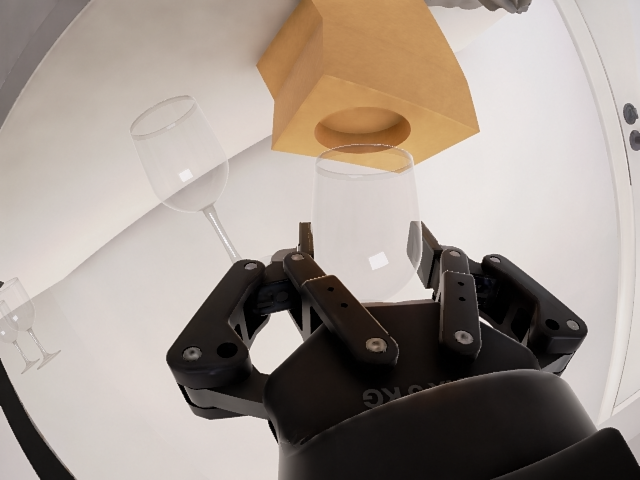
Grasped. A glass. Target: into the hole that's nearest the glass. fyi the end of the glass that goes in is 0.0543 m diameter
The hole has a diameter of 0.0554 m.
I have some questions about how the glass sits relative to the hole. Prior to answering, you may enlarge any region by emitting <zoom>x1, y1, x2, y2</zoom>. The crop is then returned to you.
<zoom>160, 20, 450, 310</zoom>
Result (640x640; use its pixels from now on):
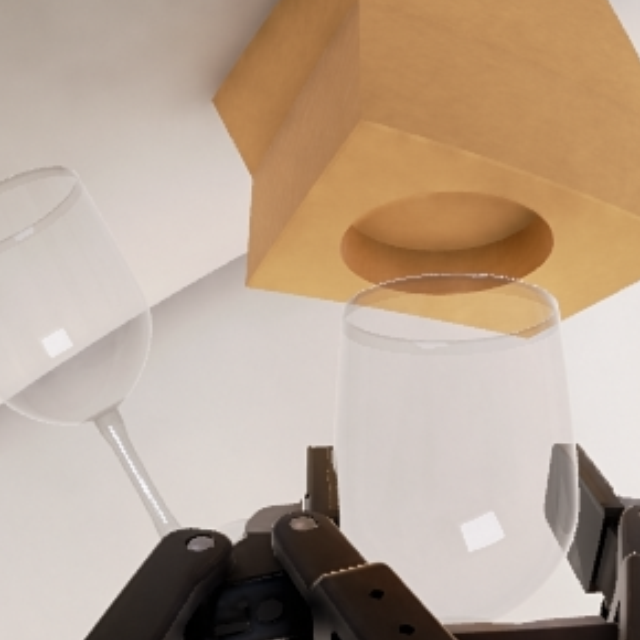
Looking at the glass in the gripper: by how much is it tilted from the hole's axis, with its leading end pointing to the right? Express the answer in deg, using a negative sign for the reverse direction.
0.9
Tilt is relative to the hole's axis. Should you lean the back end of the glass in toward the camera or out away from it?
toward
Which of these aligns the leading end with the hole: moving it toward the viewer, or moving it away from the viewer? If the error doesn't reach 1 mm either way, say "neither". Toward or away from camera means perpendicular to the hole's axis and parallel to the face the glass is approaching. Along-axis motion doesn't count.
away
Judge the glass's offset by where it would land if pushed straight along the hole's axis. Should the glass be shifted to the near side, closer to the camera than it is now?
No
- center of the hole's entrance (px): (447, 250)
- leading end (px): (450, 311)
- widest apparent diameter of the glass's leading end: 216 px
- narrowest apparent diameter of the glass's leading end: 68 px
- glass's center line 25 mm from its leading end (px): (453, 413)
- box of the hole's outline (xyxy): [340, 191, 553, 294]
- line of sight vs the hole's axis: 61.2°
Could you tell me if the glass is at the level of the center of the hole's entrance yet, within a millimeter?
no
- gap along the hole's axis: 20.2 mm
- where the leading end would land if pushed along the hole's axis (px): (445, 239)
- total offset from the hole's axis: 5.9 mm
